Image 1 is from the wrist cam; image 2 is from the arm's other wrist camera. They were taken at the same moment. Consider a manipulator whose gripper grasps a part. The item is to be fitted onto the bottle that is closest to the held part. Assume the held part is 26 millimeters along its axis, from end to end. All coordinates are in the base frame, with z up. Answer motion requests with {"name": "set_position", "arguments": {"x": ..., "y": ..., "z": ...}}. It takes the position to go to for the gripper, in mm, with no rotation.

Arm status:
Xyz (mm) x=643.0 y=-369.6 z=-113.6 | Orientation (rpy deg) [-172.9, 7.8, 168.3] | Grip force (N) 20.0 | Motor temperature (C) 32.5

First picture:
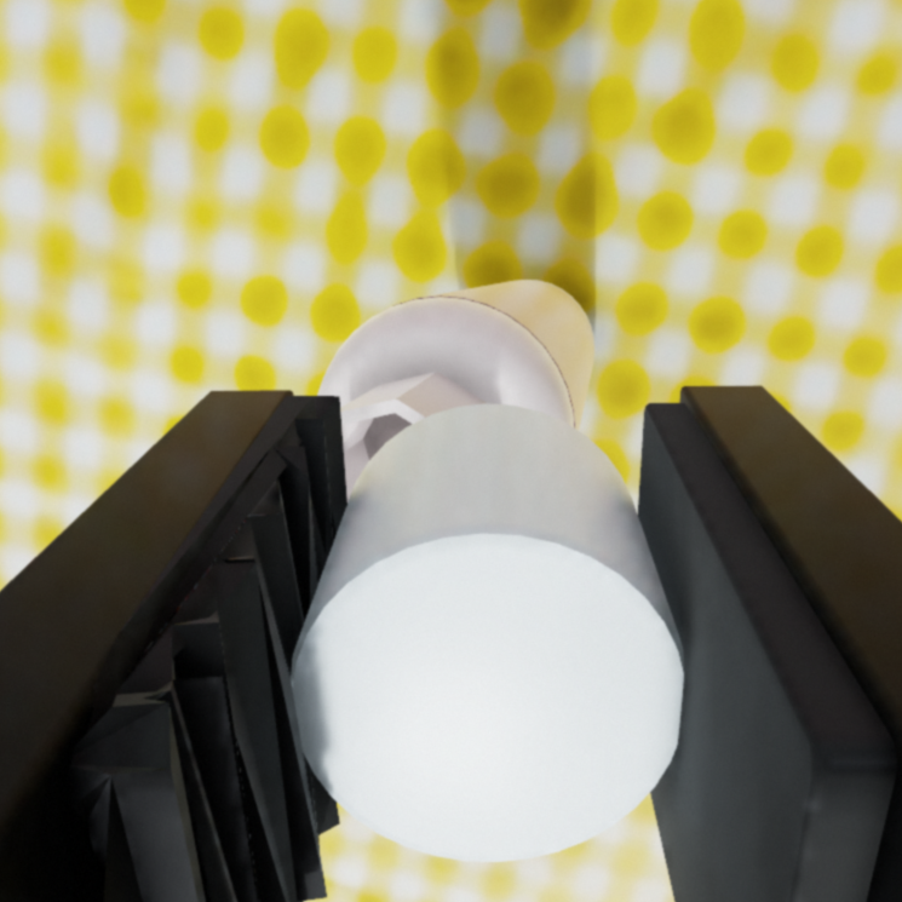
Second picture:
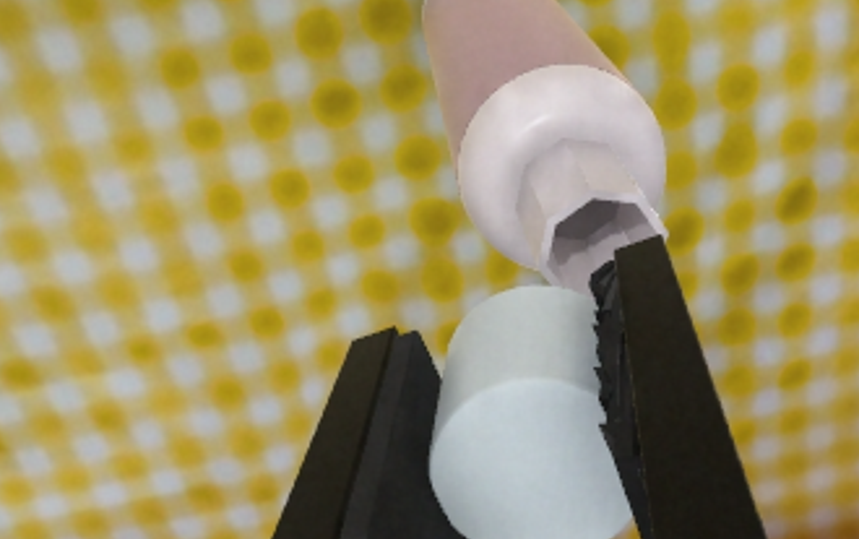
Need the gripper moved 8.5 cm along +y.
{"name": "set_position", "arguments": {"x": 643.0, "y": -284.6, "z": -113.6}}
